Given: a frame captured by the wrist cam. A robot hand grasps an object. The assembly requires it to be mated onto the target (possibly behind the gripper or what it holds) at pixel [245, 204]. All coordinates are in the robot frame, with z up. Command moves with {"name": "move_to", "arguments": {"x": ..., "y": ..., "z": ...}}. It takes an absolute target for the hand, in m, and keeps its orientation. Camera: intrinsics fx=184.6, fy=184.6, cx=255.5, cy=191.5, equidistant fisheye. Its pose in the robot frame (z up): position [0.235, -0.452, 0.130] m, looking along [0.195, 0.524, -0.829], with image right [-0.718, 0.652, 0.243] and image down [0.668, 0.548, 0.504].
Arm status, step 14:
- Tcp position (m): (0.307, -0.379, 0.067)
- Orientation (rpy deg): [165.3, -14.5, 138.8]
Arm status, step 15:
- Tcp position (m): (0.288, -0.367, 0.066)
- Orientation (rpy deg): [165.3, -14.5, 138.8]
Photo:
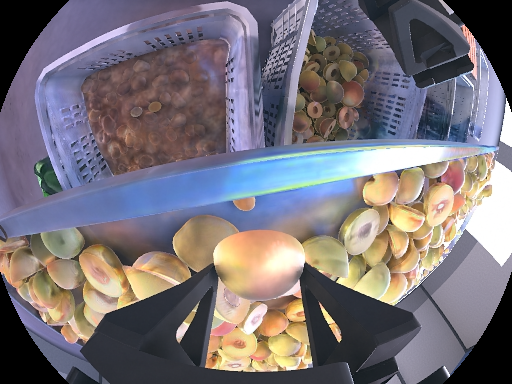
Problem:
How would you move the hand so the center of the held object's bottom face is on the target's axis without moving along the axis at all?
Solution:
{"name": "move_to", "arguments": {"x": 0.283, "y": -0.369, "z": 0.066}}

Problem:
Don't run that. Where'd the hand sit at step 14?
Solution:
(0.307, -0.379, 0.067)

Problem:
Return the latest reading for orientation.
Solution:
[165.3, -14.5, 138.8]
